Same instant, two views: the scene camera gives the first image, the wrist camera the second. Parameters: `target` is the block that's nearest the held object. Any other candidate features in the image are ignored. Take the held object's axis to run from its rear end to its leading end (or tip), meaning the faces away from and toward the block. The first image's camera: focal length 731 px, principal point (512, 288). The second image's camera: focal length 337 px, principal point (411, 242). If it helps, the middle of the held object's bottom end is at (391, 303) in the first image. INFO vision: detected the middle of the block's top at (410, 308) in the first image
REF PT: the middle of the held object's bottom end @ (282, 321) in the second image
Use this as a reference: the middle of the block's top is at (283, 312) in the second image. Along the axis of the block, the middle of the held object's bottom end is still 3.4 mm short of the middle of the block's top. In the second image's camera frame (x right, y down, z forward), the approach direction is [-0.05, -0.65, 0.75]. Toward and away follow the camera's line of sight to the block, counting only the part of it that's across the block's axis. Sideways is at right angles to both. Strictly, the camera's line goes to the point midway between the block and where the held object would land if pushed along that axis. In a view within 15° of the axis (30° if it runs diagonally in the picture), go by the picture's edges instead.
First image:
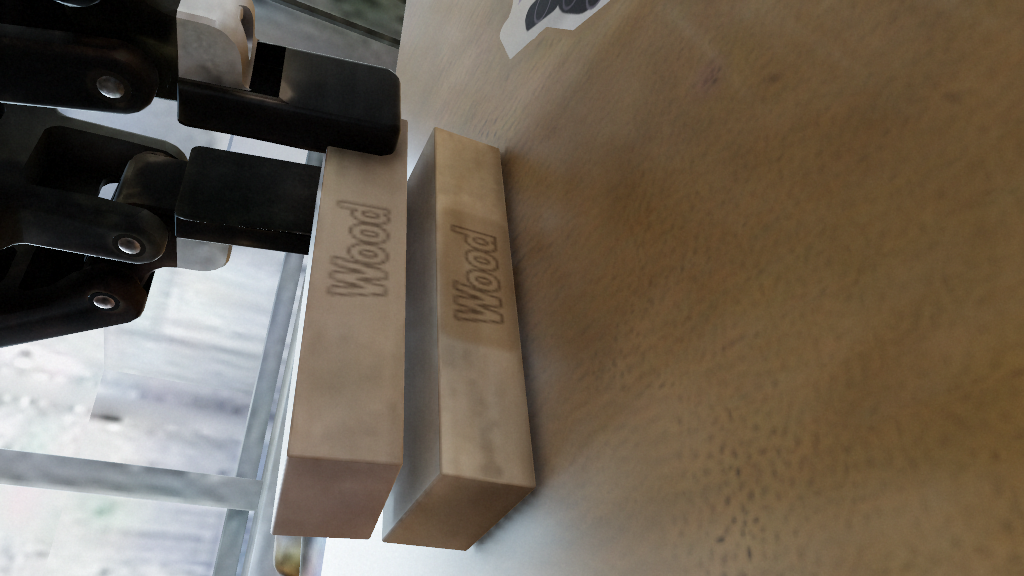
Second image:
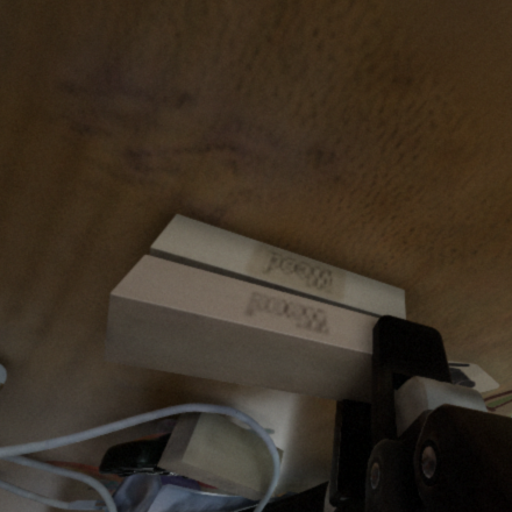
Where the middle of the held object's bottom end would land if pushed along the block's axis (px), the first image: (410, 307)
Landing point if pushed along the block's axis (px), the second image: (285, 312)
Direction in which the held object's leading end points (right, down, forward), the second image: [-0.12, -0.56, 0.82]

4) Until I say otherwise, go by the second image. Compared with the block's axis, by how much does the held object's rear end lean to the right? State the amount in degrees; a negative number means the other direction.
1

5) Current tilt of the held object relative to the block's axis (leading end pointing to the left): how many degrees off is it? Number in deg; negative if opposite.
1
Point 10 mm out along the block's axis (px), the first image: (355, 295)
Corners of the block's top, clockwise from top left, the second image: (147, 245), (408, 322), (375, 358), (142, 302)
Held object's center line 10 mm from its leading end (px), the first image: (333, 294)
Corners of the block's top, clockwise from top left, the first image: (434, 122), (442, 474), (379, 546), (392, 209)

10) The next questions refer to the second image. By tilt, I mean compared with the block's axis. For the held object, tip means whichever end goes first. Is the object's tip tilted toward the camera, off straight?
No.

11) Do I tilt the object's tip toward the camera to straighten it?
Yes.

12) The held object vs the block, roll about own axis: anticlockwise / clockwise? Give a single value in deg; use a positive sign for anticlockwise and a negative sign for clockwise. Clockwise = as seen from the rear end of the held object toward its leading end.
1
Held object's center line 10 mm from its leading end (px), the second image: (275, 348)
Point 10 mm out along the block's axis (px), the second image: (275, 340)
